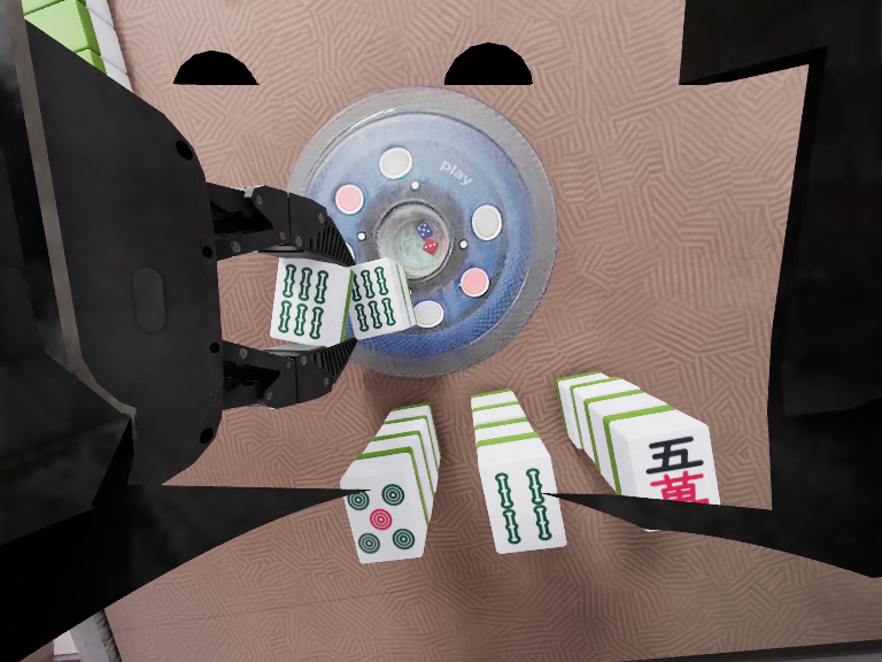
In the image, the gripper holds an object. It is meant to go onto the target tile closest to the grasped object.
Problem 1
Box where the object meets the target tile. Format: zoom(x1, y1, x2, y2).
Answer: zoom(180, 210, 430, 460)
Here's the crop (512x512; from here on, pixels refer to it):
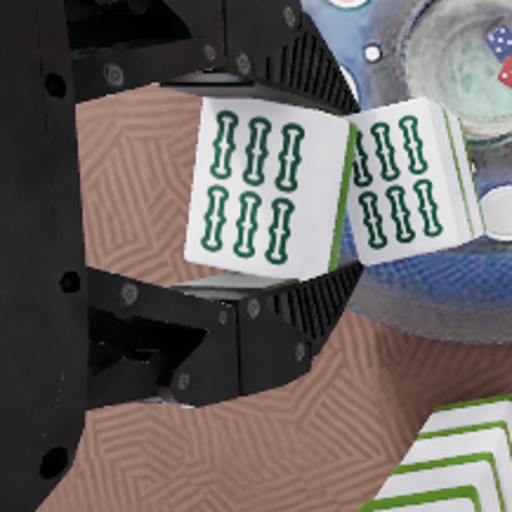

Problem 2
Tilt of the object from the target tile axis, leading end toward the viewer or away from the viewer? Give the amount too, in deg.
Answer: away, 1 deg

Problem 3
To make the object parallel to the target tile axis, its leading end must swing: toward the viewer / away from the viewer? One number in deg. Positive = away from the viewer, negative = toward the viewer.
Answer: -1

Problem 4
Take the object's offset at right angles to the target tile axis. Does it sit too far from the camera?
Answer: Yes.

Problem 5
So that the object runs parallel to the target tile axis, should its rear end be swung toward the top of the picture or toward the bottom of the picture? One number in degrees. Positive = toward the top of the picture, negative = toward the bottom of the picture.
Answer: 0

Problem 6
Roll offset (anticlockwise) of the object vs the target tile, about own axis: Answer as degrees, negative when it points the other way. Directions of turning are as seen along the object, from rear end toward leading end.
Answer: -23

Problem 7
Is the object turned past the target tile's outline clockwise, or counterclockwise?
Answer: clockwise

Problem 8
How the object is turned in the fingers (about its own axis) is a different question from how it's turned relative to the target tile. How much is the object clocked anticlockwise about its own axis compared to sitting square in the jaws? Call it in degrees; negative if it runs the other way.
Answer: -10

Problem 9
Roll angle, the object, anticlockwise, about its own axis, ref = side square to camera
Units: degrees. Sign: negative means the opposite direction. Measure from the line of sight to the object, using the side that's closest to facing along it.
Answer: -10
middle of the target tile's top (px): (392, 183)
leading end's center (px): (295, 188)
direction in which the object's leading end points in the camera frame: [0.06, -0.10, 0.99]
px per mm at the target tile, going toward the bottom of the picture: 3.1
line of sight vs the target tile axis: 19 deg
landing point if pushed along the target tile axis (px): (300, 189)
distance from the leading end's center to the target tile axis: 31.5 mm
